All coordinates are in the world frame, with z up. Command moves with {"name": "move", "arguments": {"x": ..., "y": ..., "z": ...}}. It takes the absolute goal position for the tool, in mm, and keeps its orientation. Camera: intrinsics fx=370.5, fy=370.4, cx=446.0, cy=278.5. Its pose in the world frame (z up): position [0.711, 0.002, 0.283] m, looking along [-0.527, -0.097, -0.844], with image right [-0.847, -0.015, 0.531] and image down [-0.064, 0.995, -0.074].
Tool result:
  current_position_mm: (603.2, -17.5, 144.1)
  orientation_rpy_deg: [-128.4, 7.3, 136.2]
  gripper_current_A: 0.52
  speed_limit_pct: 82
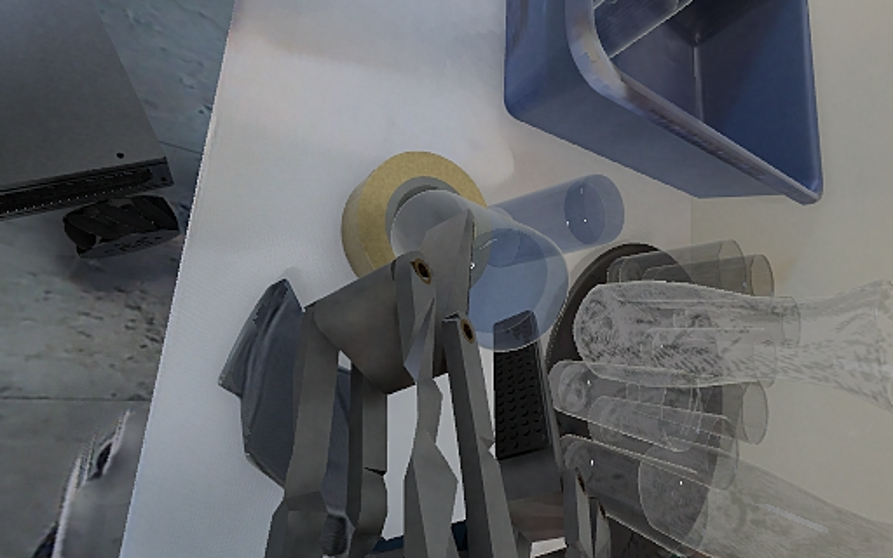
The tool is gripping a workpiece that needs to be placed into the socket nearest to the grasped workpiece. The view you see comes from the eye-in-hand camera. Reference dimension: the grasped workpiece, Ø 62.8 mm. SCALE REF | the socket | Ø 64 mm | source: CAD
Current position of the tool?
(603.2, -17.5, 144.1)

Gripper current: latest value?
0.52 A
